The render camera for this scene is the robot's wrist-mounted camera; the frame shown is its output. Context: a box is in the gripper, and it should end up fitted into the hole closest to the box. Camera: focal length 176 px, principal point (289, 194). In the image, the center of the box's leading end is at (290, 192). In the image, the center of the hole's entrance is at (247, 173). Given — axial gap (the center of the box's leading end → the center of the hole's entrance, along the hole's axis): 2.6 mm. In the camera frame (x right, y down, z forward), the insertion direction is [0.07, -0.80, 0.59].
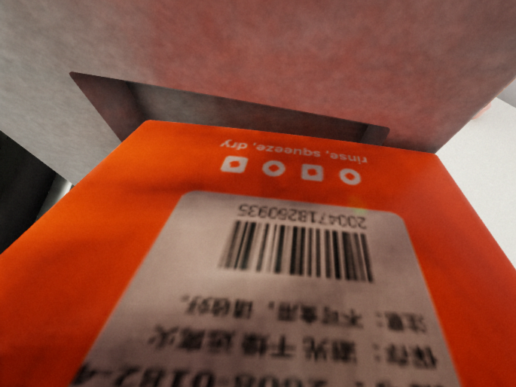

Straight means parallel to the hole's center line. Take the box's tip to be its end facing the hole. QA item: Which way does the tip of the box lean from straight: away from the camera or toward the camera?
The tip leans 1.6° away from the camera.

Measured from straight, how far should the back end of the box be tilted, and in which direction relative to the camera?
1.6°, away from the camera

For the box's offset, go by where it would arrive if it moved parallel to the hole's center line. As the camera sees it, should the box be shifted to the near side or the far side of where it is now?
the near side

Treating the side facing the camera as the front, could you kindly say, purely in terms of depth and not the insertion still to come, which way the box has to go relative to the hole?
Toward the front

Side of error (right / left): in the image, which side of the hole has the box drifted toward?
Right

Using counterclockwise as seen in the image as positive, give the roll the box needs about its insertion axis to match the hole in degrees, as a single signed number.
-2.4

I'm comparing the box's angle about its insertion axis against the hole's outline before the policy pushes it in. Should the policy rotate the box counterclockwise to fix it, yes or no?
No.

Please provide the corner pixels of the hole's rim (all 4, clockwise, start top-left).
(64, 67), (396, 128), (329, 220), (163, 198)

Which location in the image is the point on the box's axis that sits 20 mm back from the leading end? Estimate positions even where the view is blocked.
(285, 250)

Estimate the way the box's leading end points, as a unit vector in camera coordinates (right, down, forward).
[0.06, -0.78, 0.62]

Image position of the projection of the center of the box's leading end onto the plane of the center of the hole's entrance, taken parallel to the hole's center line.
(290, 186)

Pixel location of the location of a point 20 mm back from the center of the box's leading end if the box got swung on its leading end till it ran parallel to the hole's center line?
(285, 250)

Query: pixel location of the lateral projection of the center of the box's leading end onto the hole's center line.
(245, 179)
